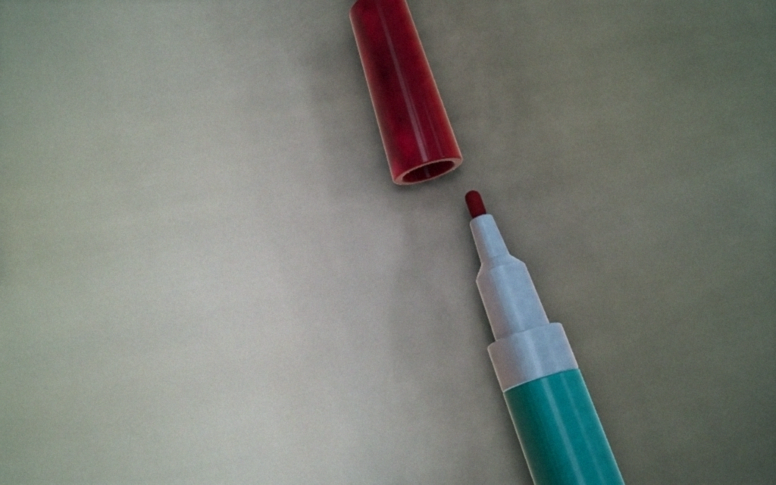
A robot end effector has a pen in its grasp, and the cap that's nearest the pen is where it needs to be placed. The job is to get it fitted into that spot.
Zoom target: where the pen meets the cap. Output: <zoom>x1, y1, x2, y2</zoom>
<zoom>360, 100, 580, 320</zoom>
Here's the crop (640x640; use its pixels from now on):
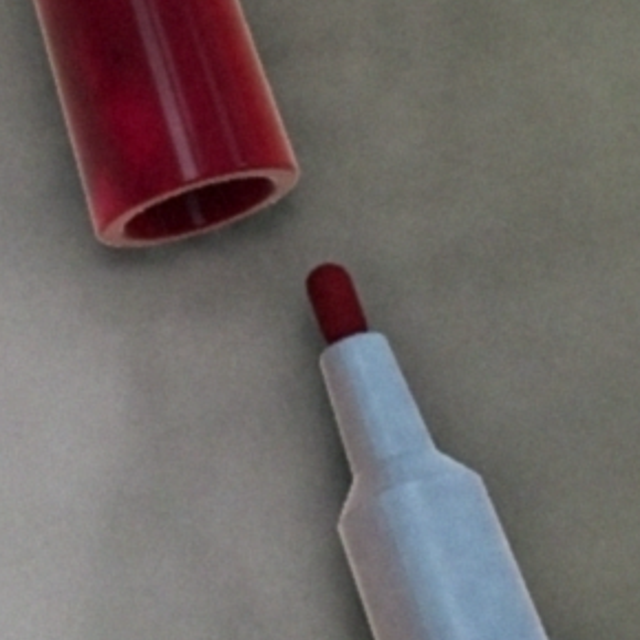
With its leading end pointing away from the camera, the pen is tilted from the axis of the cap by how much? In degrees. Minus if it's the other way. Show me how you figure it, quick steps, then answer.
If it were straight, the pen would be seen about 79° from end-on
It's seen about 68° from end-on
Its back end leans 79 - 68 = 11° nearer to the camera, so its leading end points further from the camera
Answer: 11
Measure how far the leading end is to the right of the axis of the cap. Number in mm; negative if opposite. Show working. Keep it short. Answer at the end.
Leading end at (321, 266), cap at (198, 209)
Gap along the axis ≈ 7.8 mm
Pushed straight in, it lands at (292, 173)
Its miss has a component of 99.5 px to the right
Scale that way ≈ 12.8 px/mm
Offset = 99.5 / 12.8 = 7.8 mm
Answer: 7.8
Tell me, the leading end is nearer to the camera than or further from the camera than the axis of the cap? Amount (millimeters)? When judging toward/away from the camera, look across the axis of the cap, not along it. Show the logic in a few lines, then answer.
Leading end at (321, 266), cap at (198, 209)
Gap along the axis ≈ 7.8 mm
Pushed straight in, it lands at (292, 173)
Its miss has a component of 4.5 px nearer to the camera
Scale that way ≈ 3.13 px/mm
Offset = 4.5 / 3.13 = 1.4 mm
Answer: 1.4 mm nearer
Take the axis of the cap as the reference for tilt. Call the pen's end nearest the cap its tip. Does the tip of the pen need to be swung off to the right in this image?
Yes.
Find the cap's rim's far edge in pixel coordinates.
(206, 226)
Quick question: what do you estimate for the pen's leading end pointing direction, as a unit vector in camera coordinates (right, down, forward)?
[-0.28, -0.90, 0.34]
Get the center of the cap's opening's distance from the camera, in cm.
14.5 cm
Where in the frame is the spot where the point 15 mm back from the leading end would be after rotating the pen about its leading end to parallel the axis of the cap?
(380, 451)
